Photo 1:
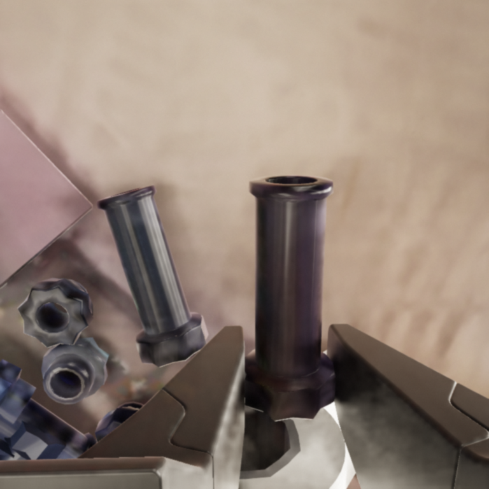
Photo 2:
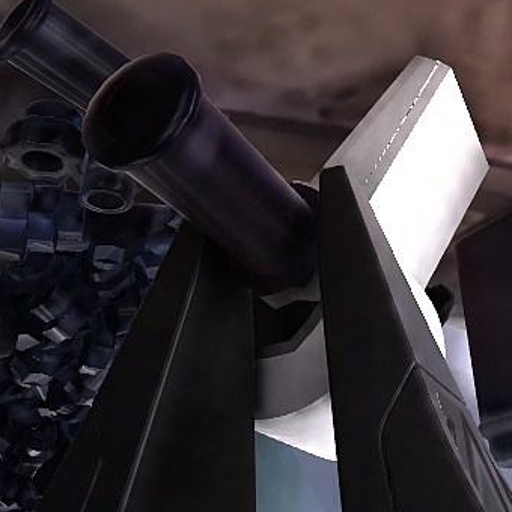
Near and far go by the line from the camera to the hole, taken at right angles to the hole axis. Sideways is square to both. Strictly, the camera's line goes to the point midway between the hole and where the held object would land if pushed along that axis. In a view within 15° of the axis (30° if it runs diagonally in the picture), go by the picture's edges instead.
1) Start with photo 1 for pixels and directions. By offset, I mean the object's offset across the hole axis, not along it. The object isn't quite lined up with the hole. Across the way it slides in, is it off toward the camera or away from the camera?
away
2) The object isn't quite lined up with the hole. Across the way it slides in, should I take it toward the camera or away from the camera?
toward
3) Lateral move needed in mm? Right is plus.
-9.5 mm
